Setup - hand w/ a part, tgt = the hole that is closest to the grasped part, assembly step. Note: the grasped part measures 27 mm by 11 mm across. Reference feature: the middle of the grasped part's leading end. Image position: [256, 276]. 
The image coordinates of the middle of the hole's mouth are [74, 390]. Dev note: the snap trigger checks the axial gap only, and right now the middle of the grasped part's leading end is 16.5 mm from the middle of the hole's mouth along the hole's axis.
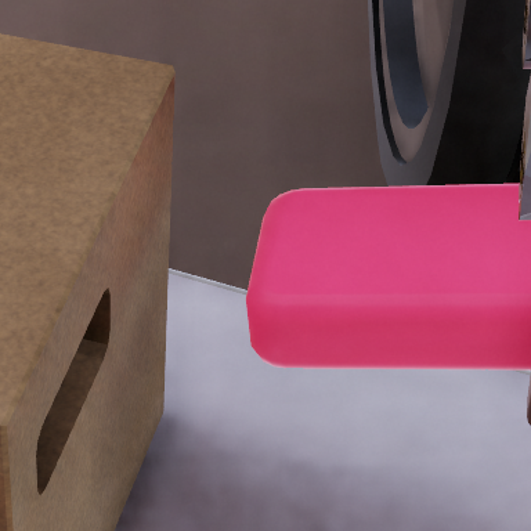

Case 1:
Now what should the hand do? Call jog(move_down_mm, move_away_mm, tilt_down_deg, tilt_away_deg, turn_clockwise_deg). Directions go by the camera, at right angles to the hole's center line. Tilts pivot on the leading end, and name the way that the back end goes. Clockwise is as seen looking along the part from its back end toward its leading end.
jog(19.2, -15.3, 13, 1, -6)
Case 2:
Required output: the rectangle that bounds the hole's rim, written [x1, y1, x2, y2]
[35, 278, 110, 505]
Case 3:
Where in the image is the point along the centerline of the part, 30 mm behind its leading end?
[498, 274]
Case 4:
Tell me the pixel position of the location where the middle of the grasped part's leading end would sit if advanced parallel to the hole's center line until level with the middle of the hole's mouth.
[134, 250]
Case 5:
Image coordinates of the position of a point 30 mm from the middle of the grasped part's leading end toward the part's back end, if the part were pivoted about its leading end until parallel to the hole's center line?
[491, 327]
